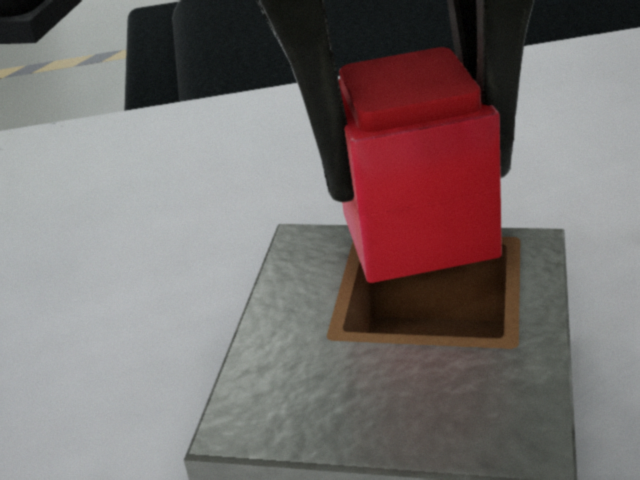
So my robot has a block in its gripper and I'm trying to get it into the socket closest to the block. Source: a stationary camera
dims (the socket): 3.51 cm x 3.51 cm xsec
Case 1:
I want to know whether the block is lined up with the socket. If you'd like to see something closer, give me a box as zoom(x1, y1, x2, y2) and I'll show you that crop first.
zoom(230, 50, 620, 440)
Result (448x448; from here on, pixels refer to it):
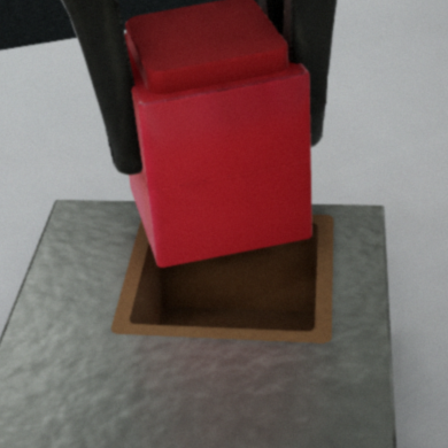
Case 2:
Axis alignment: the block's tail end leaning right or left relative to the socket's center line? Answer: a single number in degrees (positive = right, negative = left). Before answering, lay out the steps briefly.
Leading end at [216, 210]
30 mm back along its center line: [206, 82]
If it were straight, that would be at [209, 82]
The difference has a component of 3.1 px left
At about 5.2 px/mm, that's 3.1 / 5.2 = 0.6 mm
Its tail end leans asin(0.6 / 30) = 1° that way, so its leading end points right
So: -1
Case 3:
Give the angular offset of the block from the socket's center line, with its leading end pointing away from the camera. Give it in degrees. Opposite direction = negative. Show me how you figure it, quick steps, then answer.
If it were straight, the block would be seen about 56° from end-on
It's seen about 56° from end-on
Its tail end leans 56 - 56 = 0°
So: 0
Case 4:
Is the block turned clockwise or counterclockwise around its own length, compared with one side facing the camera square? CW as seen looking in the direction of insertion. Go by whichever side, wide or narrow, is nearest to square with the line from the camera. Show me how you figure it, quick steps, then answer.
Across its leading end, its midline runs from [143, 224] to [289, 196]
Square to the camera, that would run from [141, 216] to [292, 204]
So it's rolled about 12° counterclockwise
So: counterclockwise
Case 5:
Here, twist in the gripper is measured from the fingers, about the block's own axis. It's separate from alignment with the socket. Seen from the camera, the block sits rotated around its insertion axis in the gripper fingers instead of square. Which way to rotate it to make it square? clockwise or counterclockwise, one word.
clockwise
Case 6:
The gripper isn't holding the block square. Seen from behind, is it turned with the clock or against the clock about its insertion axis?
It's turned against the clock.
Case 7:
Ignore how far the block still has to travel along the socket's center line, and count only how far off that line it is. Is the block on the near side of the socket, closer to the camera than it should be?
No
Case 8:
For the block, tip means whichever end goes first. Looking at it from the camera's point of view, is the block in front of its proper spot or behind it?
behind
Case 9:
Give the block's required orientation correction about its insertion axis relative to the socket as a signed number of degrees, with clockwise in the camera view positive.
20°
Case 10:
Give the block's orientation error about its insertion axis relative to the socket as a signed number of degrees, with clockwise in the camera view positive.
-20°
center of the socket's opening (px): [228, 270]
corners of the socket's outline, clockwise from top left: [154, 219], [318, 222], [314, 331], [128, 323]
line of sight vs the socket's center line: 52 degrees
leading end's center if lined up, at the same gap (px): [226, 247]
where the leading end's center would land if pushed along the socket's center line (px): [217, 233]
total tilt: 1 degree
